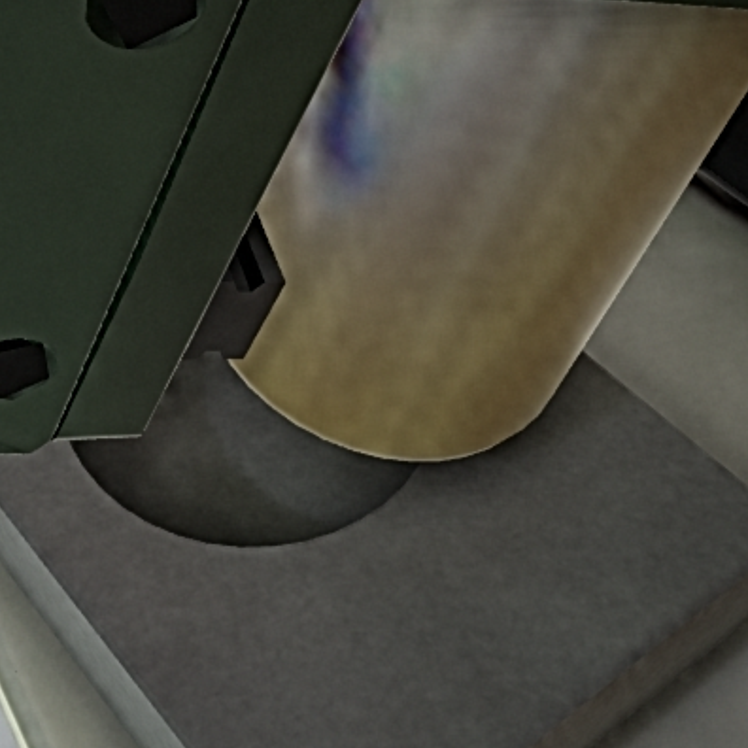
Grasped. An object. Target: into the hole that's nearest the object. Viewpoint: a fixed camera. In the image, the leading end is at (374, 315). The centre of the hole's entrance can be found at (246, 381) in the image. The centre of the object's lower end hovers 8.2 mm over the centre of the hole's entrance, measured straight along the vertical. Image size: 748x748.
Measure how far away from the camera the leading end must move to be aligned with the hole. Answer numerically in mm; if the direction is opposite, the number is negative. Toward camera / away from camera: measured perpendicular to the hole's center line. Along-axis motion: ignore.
-8.0
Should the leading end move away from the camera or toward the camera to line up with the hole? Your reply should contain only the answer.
toward
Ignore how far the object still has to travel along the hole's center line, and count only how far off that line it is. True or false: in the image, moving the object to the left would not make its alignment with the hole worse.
True
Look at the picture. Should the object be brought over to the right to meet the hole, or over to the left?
left
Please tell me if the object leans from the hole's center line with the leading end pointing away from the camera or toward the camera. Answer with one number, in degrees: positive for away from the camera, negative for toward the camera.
-2
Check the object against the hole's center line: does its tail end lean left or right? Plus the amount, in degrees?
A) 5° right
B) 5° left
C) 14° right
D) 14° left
C
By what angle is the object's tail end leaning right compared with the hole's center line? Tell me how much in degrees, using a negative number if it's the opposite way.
+14
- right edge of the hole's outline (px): (440, 393)
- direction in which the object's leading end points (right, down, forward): [-0.18, 0.64, 0.74]
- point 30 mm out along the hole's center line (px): (246, 253)
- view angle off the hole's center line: 37°
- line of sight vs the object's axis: 45°
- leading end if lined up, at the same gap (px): (246, 349)
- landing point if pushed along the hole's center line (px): (370, 348)
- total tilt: 14°
